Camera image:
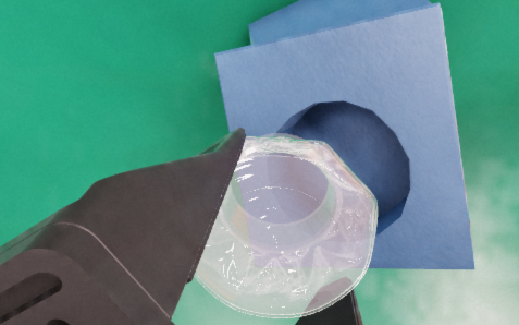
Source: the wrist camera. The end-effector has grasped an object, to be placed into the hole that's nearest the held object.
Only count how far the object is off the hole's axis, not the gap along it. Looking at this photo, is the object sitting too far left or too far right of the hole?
It's sitting too far left.

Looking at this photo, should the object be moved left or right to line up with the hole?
It should be moved right.

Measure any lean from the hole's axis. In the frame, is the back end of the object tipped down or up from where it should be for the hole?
down

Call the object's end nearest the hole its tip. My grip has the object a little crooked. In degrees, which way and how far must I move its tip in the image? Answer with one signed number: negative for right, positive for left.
-20°

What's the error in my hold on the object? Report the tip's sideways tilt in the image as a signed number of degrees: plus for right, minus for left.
-20°

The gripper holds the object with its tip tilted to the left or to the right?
The tip is tilted to the left.

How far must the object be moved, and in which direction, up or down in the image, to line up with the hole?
3.1 mm up

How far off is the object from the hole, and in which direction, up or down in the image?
3.1 mm down

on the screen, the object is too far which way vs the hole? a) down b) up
a
